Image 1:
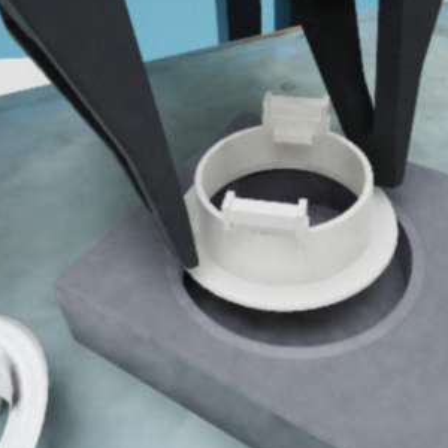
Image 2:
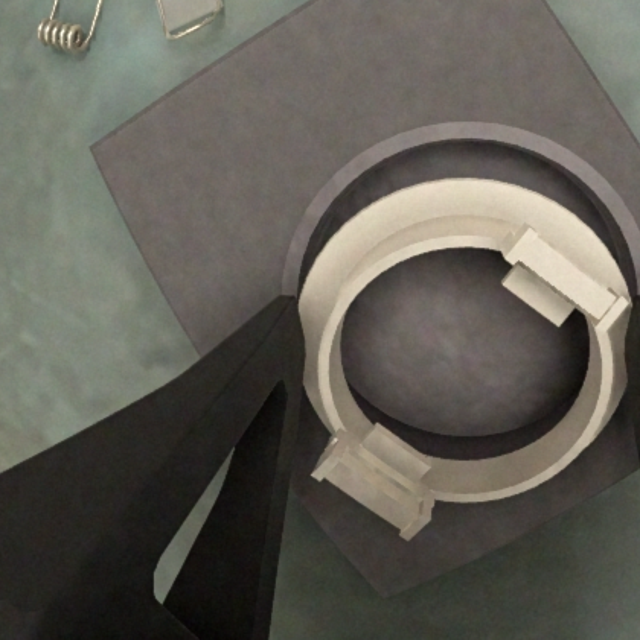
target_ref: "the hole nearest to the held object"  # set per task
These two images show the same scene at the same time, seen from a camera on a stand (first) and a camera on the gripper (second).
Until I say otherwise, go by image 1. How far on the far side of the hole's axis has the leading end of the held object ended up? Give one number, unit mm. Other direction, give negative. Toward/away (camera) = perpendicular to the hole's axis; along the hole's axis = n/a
5.6
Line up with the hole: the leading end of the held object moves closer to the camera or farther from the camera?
closer
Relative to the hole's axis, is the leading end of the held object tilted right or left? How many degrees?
1° right
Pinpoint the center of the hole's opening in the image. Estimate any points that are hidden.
(292, 245)
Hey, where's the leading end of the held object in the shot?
(283, 222)
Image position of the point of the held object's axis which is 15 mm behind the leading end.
(283, 181)
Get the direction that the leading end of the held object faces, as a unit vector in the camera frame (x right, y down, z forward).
[0.05, 0.77, 0.64]
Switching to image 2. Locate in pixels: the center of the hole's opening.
(467, 309)
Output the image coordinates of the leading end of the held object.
(465, 345)
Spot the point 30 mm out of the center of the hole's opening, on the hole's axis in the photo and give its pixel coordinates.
(467, 355)
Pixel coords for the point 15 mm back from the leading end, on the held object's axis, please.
(465, 372)
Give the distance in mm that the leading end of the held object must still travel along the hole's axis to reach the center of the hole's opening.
3.0 mm
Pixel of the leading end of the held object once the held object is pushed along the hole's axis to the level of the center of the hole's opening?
(465, 341)
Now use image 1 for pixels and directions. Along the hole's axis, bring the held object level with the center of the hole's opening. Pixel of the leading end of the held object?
(283, 230)
